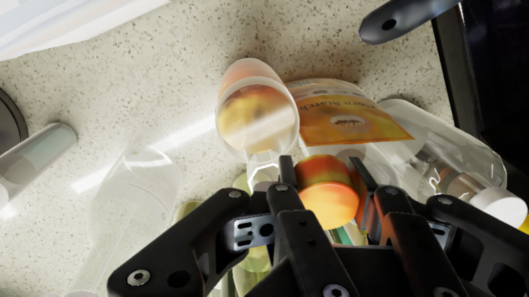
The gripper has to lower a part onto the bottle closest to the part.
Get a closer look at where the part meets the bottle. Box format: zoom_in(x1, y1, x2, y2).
zoom_in(180, 60, 380, 260)
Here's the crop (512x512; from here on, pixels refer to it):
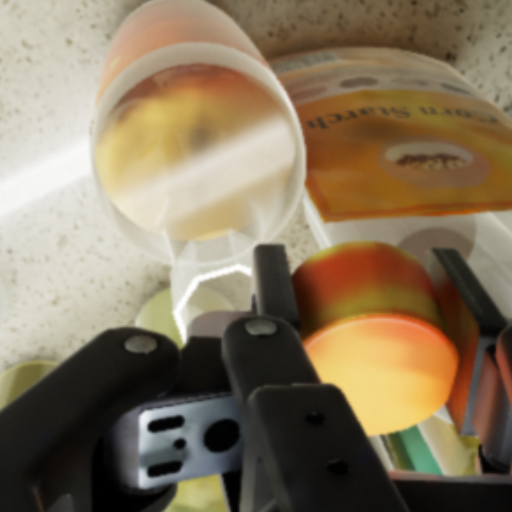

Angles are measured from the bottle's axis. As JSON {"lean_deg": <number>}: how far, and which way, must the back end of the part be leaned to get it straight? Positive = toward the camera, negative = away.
{"lean_deg": 8}

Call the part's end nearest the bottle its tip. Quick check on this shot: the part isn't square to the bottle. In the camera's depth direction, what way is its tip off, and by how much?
Toward the camera, 8°

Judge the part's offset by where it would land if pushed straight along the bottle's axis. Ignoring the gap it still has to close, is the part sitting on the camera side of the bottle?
Yes

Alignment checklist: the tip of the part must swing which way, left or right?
left

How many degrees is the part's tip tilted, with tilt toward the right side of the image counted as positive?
9°

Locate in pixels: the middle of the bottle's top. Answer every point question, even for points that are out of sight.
(231, 315)

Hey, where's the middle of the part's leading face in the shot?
(356, 298)

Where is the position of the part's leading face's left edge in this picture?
(283, 315)

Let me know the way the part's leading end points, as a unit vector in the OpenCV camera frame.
[0.02, -0.58, 0.82]

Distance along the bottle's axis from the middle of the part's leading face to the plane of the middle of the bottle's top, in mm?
12.0 mm

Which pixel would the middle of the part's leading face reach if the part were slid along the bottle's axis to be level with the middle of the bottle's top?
(342, 272)

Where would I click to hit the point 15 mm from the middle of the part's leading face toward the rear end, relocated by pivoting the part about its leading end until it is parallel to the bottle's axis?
(376, 338)

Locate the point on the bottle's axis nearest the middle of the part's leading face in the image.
(237, 345)
